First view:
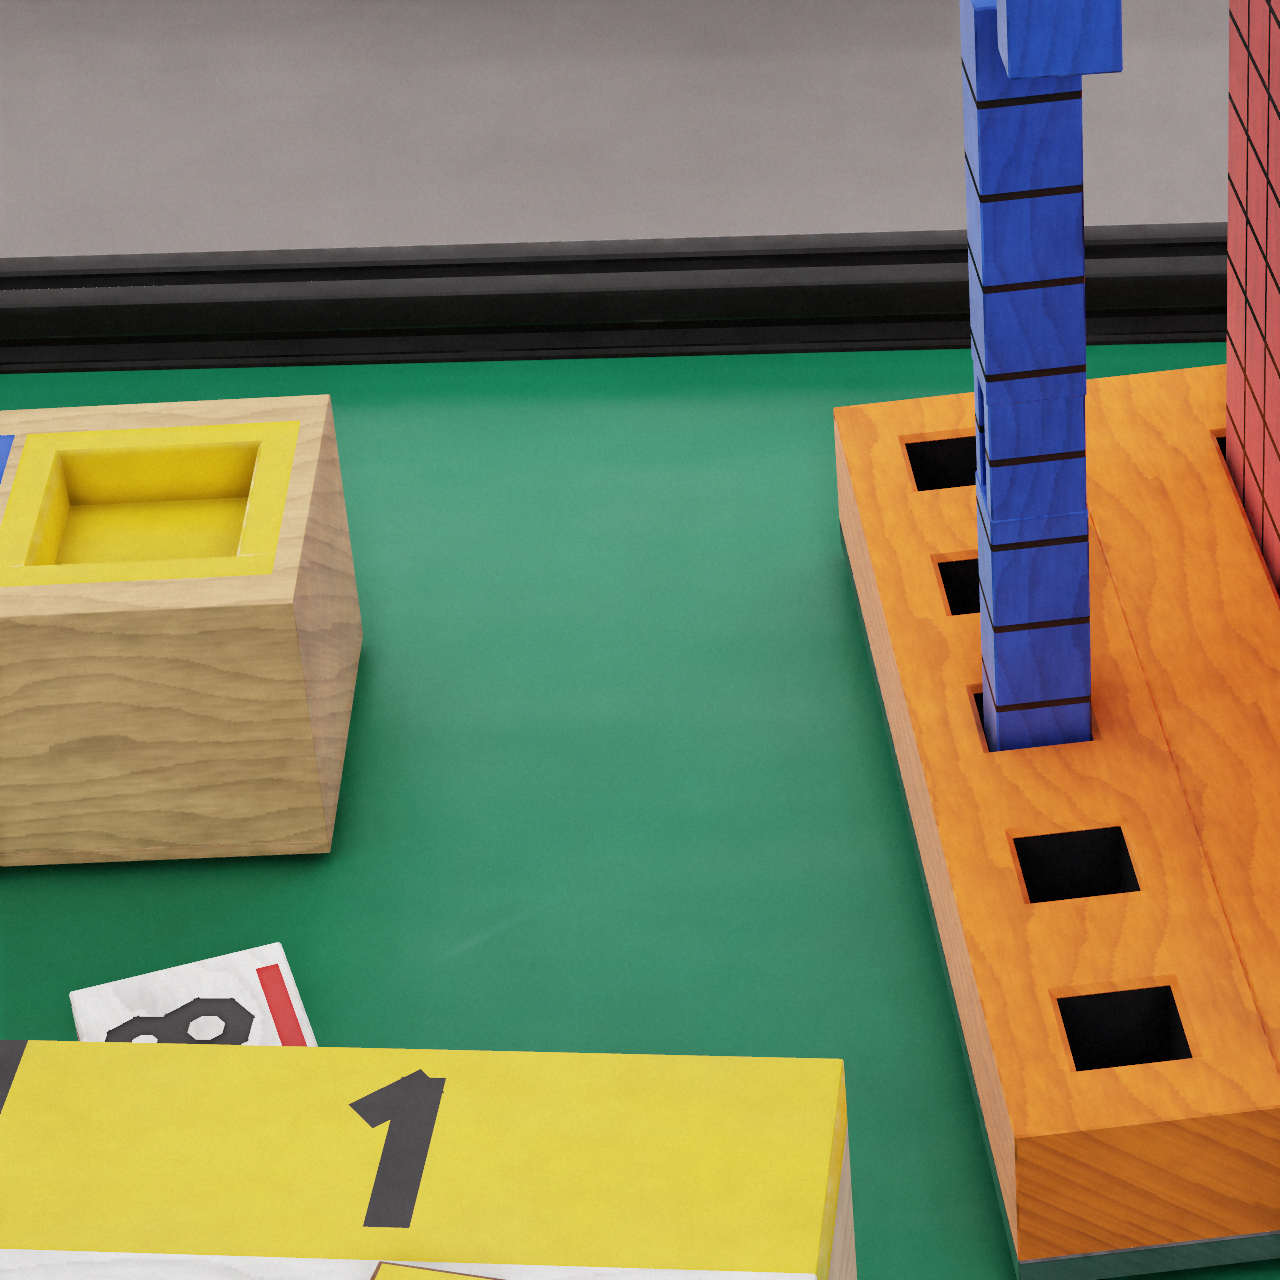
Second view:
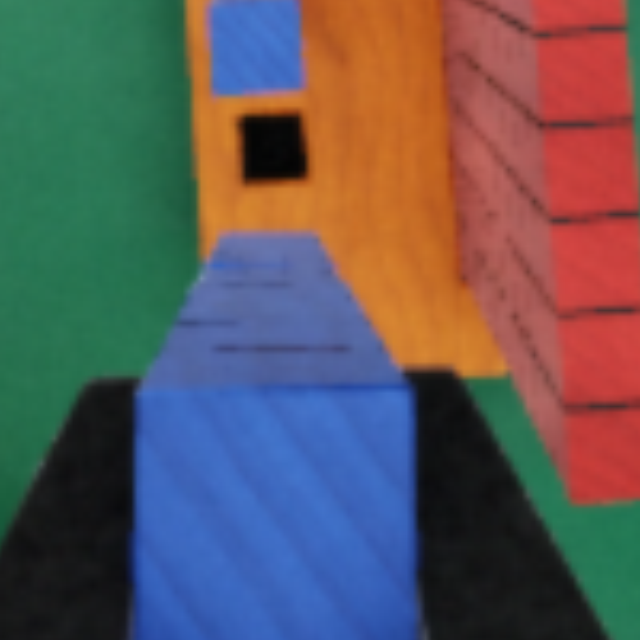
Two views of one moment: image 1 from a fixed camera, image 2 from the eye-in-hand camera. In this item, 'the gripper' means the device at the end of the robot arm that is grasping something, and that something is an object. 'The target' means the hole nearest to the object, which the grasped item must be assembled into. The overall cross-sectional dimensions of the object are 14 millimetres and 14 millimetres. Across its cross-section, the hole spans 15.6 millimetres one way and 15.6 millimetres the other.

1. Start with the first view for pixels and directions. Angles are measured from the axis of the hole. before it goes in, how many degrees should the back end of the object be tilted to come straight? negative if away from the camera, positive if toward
+10°
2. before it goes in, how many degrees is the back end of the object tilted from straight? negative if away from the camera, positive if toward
-10°
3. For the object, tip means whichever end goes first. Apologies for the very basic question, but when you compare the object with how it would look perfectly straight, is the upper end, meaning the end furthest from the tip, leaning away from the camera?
Yes
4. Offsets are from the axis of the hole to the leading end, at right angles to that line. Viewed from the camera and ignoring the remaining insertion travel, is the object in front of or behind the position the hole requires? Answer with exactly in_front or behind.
behind
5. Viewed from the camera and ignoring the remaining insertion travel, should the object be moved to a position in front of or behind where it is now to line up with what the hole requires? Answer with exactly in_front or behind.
in_front
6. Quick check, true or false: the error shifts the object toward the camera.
False
